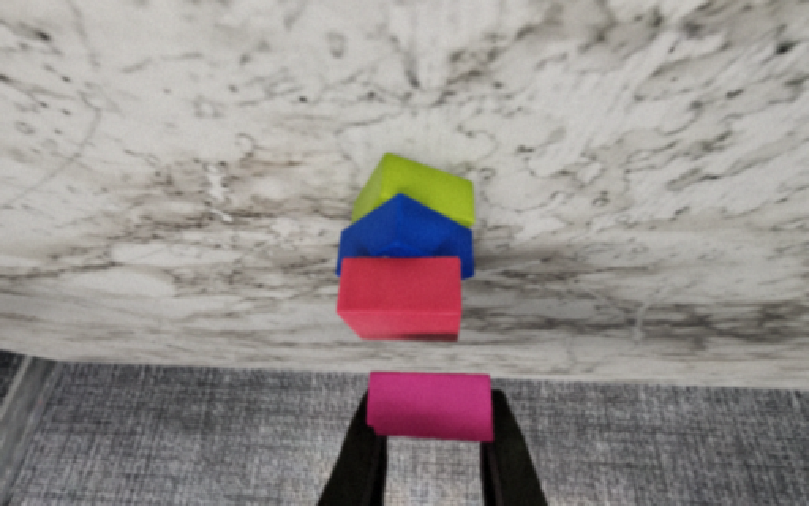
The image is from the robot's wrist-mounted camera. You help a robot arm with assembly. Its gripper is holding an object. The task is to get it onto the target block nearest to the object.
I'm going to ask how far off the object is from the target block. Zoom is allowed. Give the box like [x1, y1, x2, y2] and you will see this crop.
[320, 186, 640, 506]
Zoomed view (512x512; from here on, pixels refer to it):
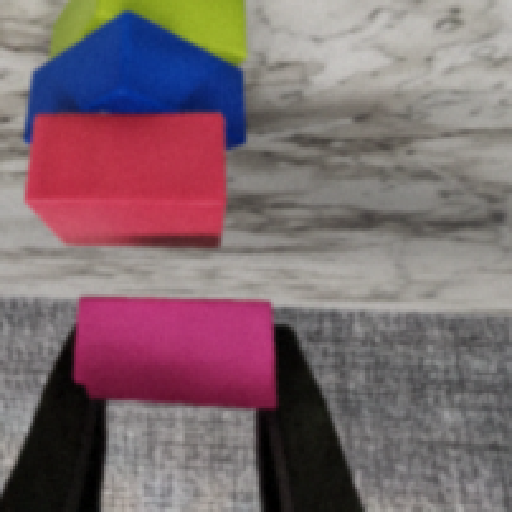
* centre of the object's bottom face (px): (184,304)
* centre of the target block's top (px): (132,229)
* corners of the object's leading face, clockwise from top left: (77,295), (272,299), (270,311), (120,307)
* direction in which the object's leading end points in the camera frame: [0.04, -0.93, 0.37]
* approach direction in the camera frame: [0.04, -0.90, 0.43]
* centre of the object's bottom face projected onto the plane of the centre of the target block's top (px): (184,242)

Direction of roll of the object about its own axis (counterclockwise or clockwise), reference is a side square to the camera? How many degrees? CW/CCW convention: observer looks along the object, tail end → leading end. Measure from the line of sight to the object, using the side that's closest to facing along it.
counterclockwise, 7°

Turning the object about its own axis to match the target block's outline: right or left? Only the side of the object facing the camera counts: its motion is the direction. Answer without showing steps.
right

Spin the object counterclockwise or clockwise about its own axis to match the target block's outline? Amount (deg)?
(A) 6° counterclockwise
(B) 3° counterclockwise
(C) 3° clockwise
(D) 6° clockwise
D

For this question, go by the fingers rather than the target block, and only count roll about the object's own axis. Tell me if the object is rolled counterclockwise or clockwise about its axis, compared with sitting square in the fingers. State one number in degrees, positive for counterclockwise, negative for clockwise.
6

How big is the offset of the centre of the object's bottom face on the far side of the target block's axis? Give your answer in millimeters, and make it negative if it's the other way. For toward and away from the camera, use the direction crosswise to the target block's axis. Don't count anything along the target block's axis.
8.8

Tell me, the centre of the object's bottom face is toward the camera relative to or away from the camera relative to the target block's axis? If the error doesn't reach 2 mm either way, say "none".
away

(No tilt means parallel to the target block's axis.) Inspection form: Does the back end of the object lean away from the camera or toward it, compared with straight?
The back end leans 4° away from the camera.

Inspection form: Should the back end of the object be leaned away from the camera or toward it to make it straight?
The back end should be leaned 4° toward the camera.
